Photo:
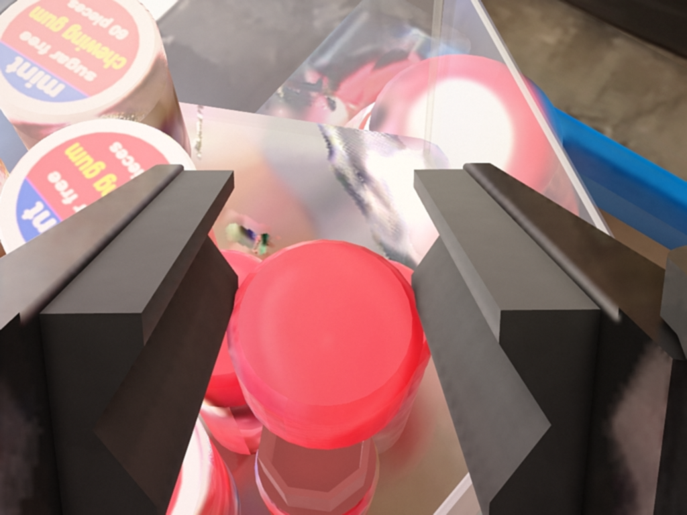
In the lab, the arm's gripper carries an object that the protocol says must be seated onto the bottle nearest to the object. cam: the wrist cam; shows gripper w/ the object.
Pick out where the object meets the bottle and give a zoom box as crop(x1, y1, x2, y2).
crop(70, 115, 470, 515)
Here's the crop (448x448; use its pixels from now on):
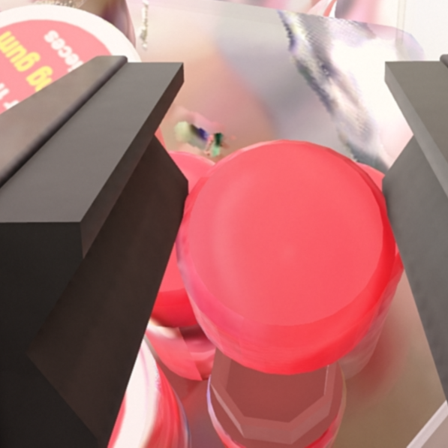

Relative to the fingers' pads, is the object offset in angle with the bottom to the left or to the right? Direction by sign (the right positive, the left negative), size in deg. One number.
0

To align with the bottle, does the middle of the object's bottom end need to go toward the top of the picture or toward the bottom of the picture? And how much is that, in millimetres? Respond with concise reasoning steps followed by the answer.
Bottom at (286, 276), bottle at (274, 365)
Gap along the axis ≈ 34.1 mm
Pushed straight on, it lands at (287, 333)
Its miss has a component of 31.6 px toward the top of the picture
Scale that way ≈ 5.48 px/mm
Offset = 31.6 / 5.48 = 5.8 mm
Answer: down, 5.8 mm

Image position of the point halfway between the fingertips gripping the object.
(284, 132)

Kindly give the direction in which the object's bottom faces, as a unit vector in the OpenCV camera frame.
[-0.02, 0.43, 0.90]
